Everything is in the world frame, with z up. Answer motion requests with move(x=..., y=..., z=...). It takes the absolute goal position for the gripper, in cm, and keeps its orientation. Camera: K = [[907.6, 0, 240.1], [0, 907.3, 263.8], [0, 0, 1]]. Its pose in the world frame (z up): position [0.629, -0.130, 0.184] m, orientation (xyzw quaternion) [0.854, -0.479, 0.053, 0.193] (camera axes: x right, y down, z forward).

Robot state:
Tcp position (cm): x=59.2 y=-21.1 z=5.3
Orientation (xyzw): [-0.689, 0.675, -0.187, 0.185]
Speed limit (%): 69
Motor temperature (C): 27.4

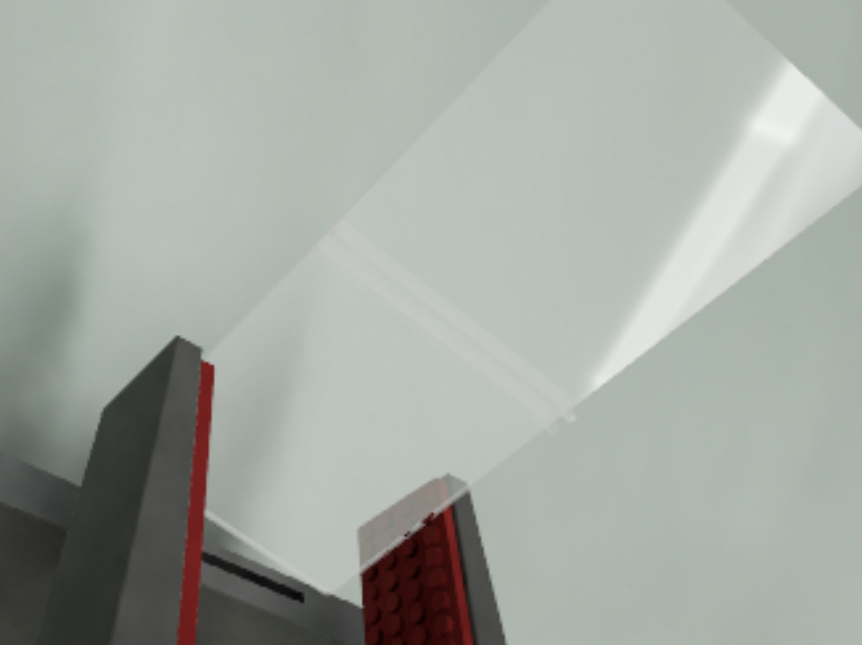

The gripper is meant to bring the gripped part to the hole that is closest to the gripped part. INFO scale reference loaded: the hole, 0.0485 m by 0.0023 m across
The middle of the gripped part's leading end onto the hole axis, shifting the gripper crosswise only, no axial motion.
move(x=59.1, y=-21.0, z=5.4)
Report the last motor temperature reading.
27.4 C
